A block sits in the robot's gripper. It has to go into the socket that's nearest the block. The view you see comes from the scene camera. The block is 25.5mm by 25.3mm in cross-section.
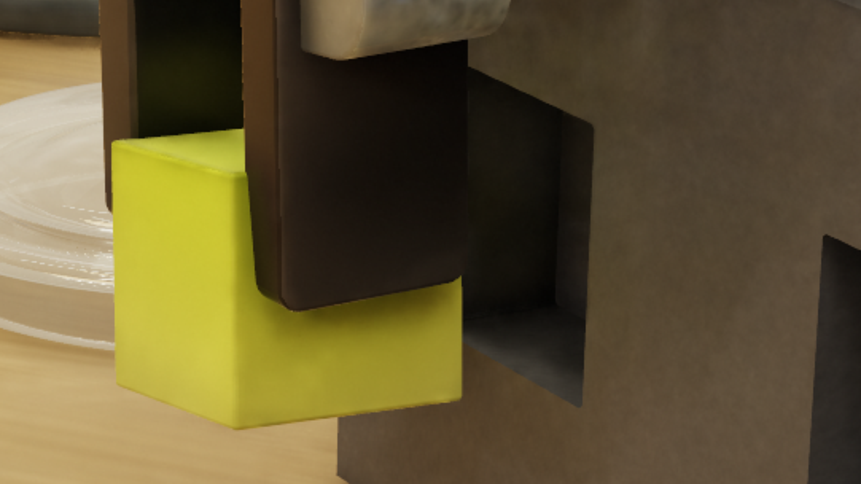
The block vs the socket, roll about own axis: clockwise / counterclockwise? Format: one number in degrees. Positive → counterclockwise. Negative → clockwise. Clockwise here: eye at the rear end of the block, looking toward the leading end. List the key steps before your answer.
Across its leading end, its midline runs from (397, 133) to (398, 379)
Matched to the socket, that would run from (406, 137) to (390, 375)
So it's rolled about 7° counterclockwise
Final answer: +7
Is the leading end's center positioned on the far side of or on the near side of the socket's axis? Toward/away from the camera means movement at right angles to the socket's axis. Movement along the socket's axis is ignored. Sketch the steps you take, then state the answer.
Leading end at (398, 257), socket at (509, 228)
Gap along the axis ≈ 14.8 mm
Pushed straight in, it lands at (520, 238)
Its miss has a component of 9.4 px to the near side
Scale that way ≈ 4.93 px/mm
Offset = 9.4 / 4.93 = 1.9 mm
Final answer: near side
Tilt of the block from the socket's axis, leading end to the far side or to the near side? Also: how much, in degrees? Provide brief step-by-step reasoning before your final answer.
Leading end at (398, 257)
20 mm back along its center line: (227, 276)
If it were straight, that would be at (226, 283)
The difference has a component of 2.1 px to the near side
At about 4.54 px/mm, that's 2.1 / 4.54 = 0.5 mm
Its rear end leans asin(0.5 / 20) = 1° that way, so its leading end points to the far side
Final answer: 1 degree to the far side
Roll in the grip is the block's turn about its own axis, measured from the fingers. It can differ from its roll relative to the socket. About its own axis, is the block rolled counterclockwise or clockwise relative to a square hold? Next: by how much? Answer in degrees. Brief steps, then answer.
Across its leading end, its midline runs from (397, 133) to (398, 379)
Square in the fingers, that would run from (404, 136) to (391, 375)
So it's rolled about 6° counterclockwise
Final answer: 6 degrees counterclockwise
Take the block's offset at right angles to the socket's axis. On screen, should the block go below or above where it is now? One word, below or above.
above
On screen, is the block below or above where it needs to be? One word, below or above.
below
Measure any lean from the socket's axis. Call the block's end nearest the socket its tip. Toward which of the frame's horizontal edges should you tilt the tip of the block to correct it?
Toward the top edge
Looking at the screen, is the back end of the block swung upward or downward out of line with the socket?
upward
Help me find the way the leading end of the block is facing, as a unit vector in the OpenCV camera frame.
[0.86, -0.10, 0.50]
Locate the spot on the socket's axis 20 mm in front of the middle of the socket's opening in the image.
(343, 254)
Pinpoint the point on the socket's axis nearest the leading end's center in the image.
(387, 247)
